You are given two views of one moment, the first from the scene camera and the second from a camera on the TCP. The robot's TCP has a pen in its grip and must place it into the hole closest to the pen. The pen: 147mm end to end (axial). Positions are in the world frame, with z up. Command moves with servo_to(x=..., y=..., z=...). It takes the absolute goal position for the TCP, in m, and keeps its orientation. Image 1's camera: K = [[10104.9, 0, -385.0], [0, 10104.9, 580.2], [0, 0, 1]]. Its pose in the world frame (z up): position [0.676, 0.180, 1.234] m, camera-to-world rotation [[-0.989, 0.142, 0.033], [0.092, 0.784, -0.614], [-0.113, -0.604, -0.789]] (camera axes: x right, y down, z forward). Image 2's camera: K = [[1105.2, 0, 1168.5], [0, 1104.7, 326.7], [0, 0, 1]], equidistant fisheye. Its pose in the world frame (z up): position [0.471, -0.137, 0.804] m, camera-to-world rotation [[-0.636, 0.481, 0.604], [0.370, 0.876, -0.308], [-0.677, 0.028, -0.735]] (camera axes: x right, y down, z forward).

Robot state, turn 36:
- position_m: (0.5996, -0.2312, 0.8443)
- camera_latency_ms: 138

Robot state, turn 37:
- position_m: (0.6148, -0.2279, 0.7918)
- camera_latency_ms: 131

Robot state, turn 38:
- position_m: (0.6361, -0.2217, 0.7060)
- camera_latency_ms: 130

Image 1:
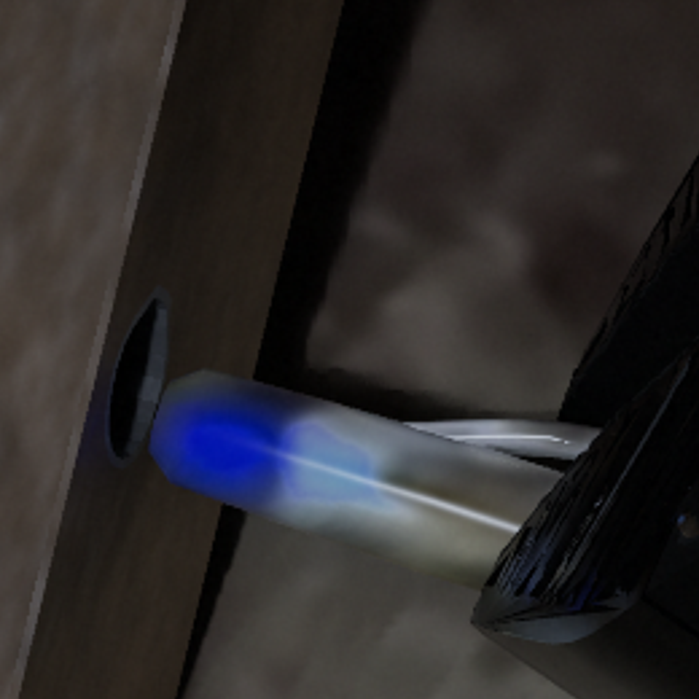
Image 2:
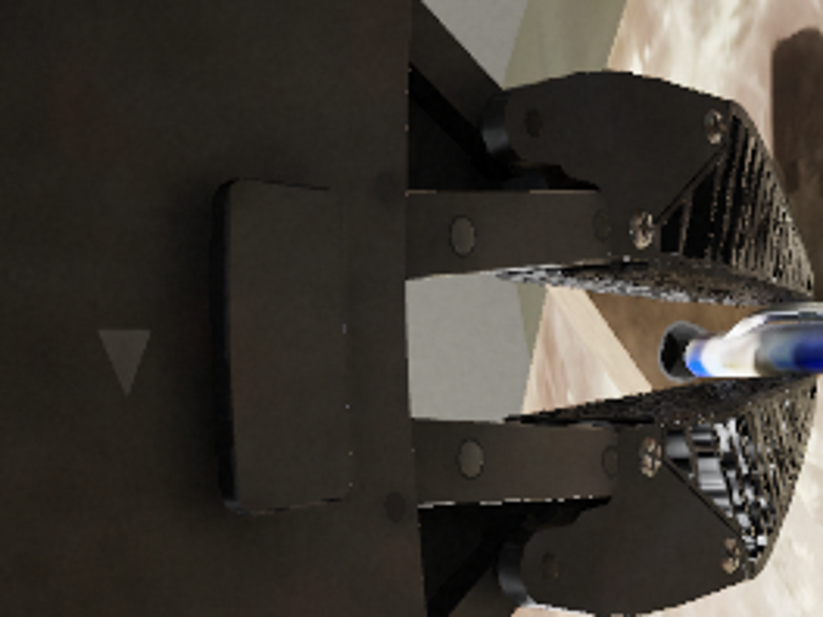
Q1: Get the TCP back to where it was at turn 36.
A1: servo_to(x=0.5996, y=-0.2312, z=0.8443)
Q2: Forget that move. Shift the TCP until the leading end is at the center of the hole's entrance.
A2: servo_to(x=0.6373, y=-0.2227, z=0.7083)
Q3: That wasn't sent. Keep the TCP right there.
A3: servo_to(x=0.6361, y=-0.2217, z=0.7060)
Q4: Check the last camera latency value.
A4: 130 ms
